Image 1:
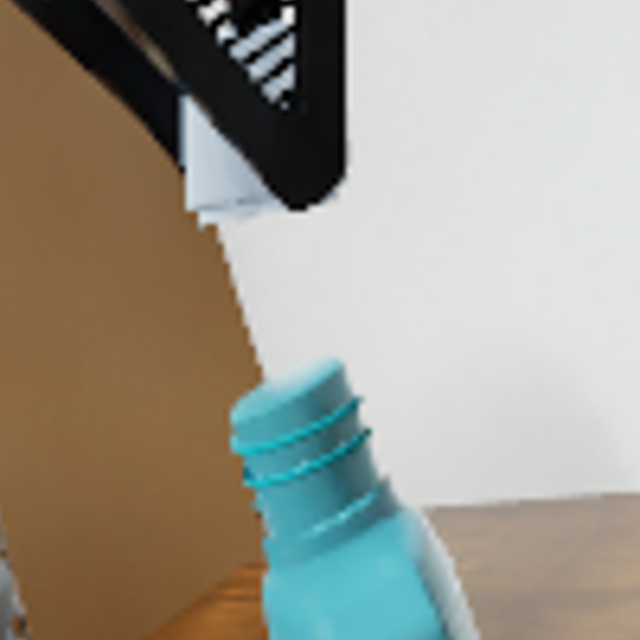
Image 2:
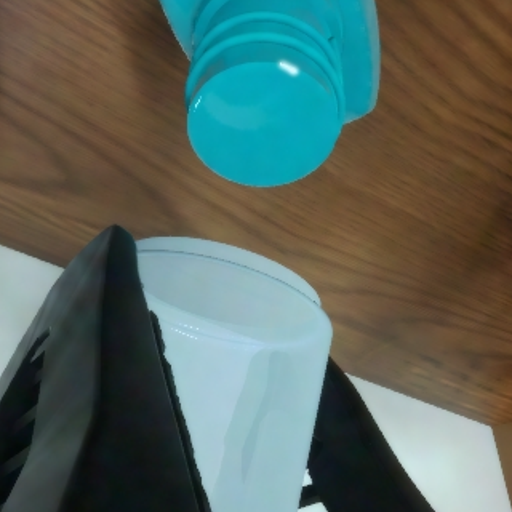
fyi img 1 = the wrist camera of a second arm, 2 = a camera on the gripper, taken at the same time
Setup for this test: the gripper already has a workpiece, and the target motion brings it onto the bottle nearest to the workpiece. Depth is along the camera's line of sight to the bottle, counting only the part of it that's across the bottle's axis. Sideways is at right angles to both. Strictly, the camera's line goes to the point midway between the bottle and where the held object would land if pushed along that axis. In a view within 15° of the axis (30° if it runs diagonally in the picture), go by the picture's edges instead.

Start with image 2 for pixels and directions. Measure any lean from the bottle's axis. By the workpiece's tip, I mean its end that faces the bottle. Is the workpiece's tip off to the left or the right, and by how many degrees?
The right, 8.9°

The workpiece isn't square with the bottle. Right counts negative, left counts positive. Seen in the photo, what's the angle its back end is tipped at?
8.9°

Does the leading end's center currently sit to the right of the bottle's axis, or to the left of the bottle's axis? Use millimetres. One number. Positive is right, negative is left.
-5

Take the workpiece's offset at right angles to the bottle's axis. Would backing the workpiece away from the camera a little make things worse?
Yes

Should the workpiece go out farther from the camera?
No

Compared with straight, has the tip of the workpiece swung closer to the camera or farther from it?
closer

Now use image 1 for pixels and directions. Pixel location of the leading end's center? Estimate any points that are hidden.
(268,213)

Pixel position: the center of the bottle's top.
(285,383)

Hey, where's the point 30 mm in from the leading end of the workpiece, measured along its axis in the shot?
(261,42)

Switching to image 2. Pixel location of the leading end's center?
(218,289)

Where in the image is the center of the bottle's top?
(261,135)

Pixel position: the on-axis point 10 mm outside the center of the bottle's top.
(259,175)

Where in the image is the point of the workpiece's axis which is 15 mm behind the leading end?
(192,388)

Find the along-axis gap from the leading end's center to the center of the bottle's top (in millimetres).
30 mm

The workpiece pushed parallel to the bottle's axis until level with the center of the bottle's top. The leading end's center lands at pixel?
(233,153)

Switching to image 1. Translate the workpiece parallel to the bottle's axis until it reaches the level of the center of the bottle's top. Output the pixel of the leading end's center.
(312,367)

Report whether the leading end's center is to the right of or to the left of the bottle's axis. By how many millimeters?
Right, 6 mm
